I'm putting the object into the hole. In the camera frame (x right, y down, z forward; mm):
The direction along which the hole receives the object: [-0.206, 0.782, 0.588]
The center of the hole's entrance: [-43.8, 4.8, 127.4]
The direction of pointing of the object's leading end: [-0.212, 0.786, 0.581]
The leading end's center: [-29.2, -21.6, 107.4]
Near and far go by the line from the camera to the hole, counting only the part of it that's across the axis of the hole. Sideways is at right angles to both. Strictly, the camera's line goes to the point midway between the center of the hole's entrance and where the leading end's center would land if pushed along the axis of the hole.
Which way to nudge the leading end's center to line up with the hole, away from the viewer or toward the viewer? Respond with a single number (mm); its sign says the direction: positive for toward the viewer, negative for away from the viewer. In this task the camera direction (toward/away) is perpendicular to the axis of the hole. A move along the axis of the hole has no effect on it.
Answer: -2
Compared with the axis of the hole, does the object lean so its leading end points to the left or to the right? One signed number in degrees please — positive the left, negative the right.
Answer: 0
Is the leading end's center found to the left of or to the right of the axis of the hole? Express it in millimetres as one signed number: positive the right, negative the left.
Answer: +7
